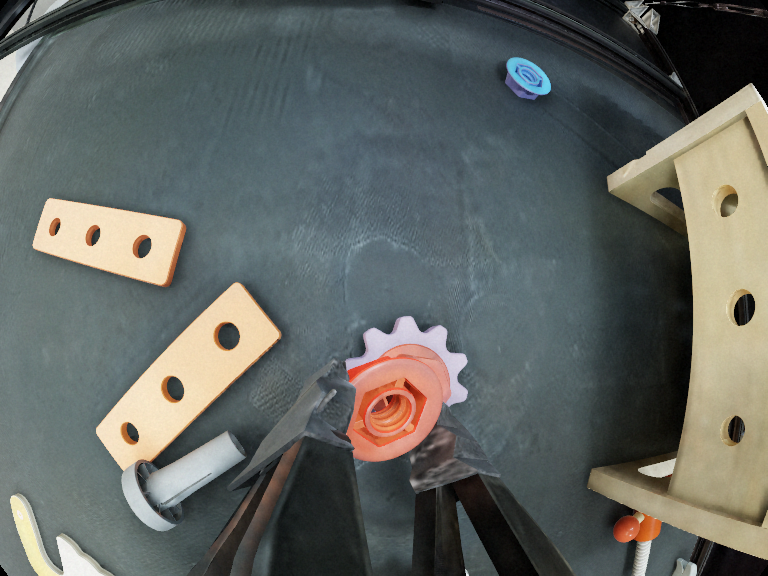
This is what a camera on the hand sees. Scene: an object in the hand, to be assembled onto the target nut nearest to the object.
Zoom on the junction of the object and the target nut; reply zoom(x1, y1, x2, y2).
zoom(210, 200, 520, 510)
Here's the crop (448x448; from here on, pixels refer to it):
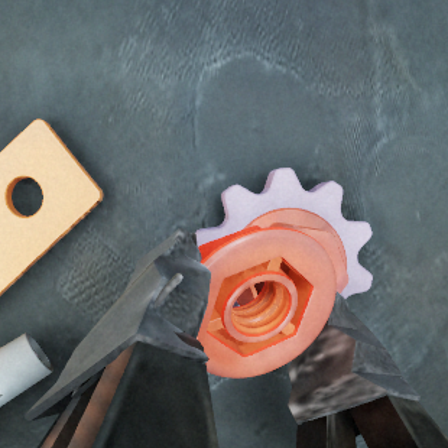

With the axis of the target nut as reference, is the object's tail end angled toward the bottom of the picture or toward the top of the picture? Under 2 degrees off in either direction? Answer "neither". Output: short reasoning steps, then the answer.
Leading end at (238, 281)
10 mm back along its center line: (257, 304)
If it were straight, that would be at (245, 289)
The difference has a component of 15.5 px toward the bottom of the picture
At about 4.84 px/mm, that's 15.5 / 4.84 = 3.2 mm
Its tail end leans asin(3.2 / 10) = 19° that way, so its leading end points toward the top of the picture
=> down

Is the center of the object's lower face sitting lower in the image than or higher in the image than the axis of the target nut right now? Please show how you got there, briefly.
Leading end at (238, 281), target nut at (299, 275)
Gap along the axis ≈ 15.4 mm
Pushed straight on, it lands at (230, 271)
Its miss has a component of 5.9 px toward the top of the picture
Scale that way ≈ 3.86 px/mm
Offset = 5.9 / 3.86 = 1.5 mm
=> higher

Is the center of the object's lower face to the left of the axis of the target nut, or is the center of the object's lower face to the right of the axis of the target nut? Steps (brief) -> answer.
Leading end at (238, 281), target nut at (299, 275)
Gap along the axis ≈ 15.4 mm
Pushed straight on, it lands at (230, 271)
Its miss has a component of 69.9 px to the left
Scale that way ≈ 3.89 px/mm
Offset = 69.9 / 3.89 = 18.0 mm
=> left

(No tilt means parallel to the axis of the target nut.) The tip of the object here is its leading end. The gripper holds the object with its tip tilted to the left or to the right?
The tip is tilted to the left.
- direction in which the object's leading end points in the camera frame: [-0.40, -0.18, 0.90]
